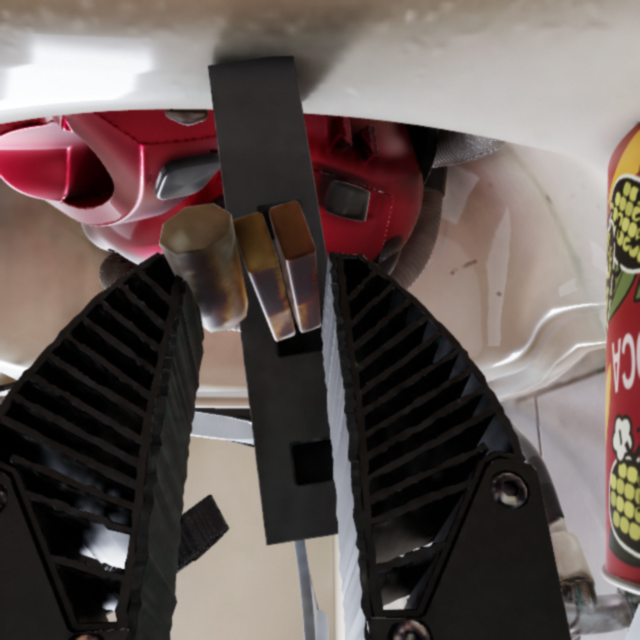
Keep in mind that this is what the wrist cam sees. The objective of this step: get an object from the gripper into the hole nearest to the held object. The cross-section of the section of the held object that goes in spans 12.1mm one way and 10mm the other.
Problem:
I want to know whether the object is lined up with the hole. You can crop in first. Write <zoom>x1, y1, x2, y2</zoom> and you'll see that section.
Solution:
<zoom>210, 230, 360, 380</zoom>
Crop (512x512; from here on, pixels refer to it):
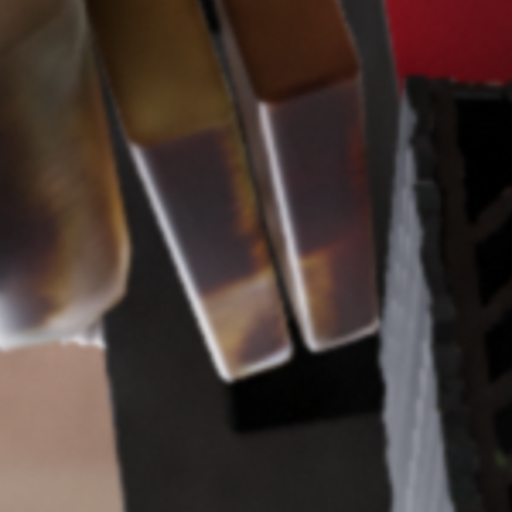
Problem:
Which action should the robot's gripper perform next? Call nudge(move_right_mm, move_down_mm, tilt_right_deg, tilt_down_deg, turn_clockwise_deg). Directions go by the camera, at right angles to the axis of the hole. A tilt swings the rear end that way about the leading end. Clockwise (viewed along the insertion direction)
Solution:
nudge(0.2, -0.1, -1, -1, 10)
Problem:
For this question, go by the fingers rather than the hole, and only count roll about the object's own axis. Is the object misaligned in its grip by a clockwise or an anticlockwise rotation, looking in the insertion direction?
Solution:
Anticlockwise
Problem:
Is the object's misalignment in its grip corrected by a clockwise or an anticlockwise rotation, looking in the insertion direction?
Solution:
Clockwise
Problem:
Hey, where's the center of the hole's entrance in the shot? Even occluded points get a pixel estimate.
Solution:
(301, 354)
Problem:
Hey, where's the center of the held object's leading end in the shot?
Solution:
(281, 295)
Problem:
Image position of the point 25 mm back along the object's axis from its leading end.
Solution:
(258, 191)
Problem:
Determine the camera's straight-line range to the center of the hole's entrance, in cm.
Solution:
17.5 cm
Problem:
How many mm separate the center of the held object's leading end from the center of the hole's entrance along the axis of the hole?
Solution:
Unclear when looking along the axis: about 6 to 24 mm. A look from the side would help.
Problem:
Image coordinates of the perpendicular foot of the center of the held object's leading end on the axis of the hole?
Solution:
(284, 294)
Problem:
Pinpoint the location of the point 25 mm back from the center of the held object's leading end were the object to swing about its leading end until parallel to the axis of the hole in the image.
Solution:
(251, 186)
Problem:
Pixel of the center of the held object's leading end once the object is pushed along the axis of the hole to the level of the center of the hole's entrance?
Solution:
(298, 355)
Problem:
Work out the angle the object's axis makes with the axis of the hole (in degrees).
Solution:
1.3
